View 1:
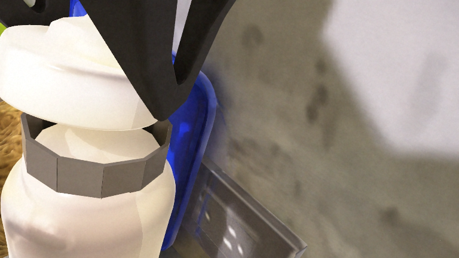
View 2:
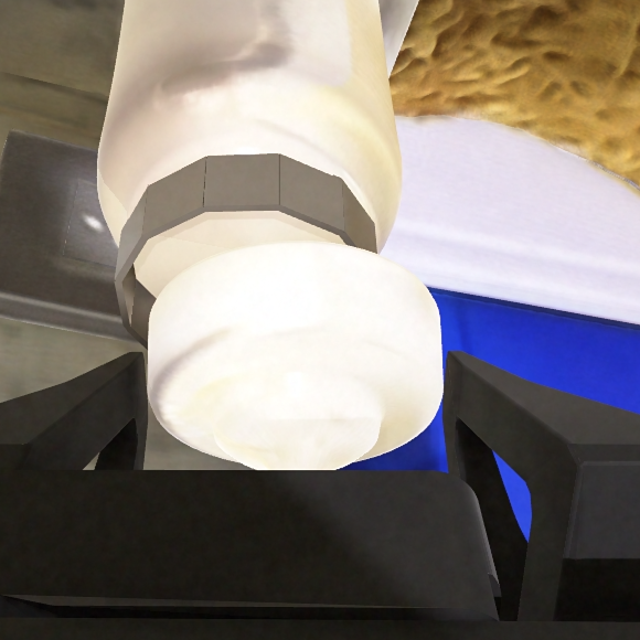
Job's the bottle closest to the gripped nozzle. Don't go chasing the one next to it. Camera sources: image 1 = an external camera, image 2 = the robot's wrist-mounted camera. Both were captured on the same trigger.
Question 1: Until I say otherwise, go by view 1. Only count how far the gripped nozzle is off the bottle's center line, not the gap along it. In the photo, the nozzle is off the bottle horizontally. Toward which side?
The left side

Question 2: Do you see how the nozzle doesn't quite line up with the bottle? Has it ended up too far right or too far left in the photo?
It's ended up too far left.

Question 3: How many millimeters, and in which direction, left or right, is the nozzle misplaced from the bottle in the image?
6 mm, left

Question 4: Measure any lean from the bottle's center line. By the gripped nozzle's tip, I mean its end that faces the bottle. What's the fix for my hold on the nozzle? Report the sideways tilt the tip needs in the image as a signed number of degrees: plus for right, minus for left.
8°

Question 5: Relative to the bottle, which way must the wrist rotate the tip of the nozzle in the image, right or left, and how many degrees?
Right, 8 degrees

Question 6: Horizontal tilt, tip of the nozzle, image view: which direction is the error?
Left

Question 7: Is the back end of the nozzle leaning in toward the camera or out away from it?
away

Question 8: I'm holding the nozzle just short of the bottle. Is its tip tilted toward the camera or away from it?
Toward the camera.

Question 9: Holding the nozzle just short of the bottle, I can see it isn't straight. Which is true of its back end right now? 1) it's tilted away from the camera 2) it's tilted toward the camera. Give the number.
1

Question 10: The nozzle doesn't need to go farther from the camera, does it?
No, it doesn't.

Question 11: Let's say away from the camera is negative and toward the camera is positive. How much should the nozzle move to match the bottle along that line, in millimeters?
+6 mm

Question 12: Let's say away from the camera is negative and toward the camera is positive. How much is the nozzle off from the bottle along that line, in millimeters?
-6 mm
